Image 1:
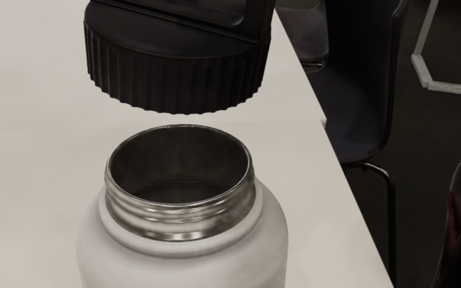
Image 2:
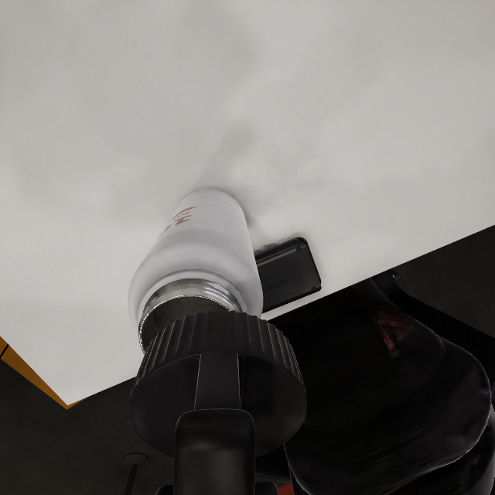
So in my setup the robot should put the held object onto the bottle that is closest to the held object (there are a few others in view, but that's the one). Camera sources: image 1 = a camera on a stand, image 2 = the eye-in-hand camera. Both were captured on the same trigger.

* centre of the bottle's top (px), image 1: (179, 160)
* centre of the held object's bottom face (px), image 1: (176, 68)
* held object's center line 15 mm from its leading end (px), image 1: (178, 33)
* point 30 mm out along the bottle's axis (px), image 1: (176, 92)
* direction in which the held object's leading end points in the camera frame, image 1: [-0.11, 0.81, 0.57]
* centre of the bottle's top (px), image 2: (191, 339)
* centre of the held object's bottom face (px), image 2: (220, 368)
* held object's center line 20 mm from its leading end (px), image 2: (219, 410)
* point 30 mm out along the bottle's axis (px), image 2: (184, 381)
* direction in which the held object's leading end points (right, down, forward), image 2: [-0.06, -0.46, 0.89]
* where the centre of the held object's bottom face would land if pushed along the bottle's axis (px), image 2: (221, 326)
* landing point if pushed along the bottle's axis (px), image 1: (179, 135)

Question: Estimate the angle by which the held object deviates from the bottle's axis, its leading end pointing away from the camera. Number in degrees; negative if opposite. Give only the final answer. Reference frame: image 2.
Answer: -6

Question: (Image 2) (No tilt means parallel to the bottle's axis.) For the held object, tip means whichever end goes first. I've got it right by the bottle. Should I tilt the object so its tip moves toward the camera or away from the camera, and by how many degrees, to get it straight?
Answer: Tip away from the camera, 6°

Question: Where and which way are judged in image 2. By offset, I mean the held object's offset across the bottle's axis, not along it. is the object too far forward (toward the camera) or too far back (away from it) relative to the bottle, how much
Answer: too far forward, 9.6 mm

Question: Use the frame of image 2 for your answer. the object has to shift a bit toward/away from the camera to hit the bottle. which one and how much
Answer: away, 9.6 mm

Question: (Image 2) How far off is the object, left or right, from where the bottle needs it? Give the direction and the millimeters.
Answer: 15.9 mm right

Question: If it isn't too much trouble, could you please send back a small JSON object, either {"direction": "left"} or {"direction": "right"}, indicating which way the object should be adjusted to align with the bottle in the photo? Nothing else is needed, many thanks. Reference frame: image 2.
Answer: {"direction": "left"}

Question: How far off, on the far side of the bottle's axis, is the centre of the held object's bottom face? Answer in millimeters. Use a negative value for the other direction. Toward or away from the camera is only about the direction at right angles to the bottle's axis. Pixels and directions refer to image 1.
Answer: 18.6

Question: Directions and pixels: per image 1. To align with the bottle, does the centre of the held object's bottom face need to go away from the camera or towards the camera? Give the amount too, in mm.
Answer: 18.6 mm towards
